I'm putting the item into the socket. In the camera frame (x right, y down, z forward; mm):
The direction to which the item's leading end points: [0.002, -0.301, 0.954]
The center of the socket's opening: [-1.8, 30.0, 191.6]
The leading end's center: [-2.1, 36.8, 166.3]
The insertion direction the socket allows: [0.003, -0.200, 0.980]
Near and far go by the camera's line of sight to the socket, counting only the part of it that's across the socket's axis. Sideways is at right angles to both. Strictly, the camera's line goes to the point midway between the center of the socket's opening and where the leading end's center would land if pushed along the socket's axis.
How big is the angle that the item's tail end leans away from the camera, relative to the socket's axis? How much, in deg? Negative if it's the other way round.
6
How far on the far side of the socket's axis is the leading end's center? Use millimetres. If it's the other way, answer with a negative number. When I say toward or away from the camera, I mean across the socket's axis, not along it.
2
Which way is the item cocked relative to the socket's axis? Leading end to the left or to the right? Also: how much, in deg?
0 deg
